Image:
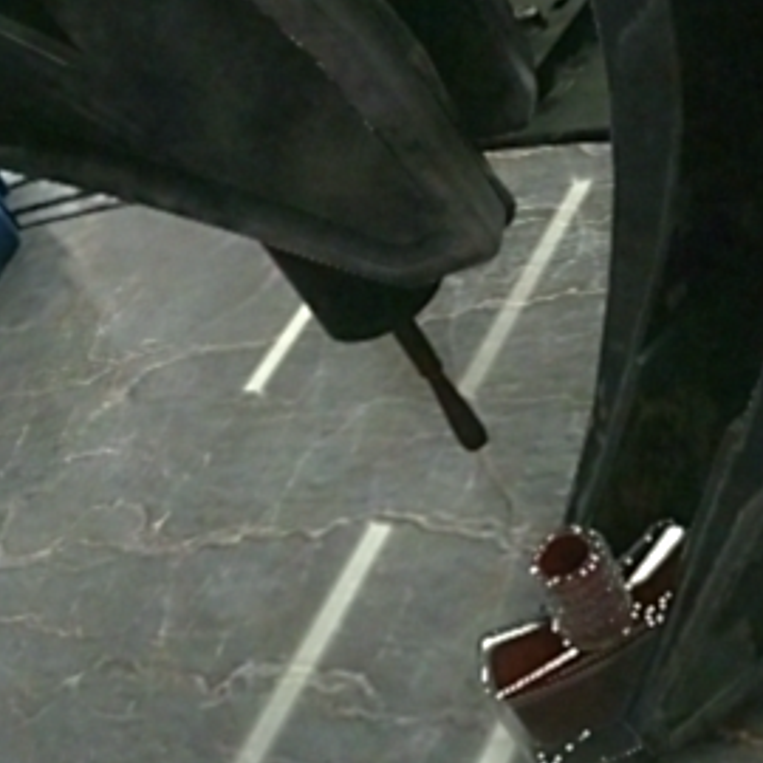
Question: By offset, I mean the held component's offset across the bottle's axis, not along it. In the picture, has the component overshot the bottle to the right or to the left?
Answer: It has overshot to the left.

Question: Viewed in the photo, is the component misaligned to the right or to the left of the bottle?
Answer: Left

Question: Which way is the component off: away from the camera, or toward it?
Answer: away
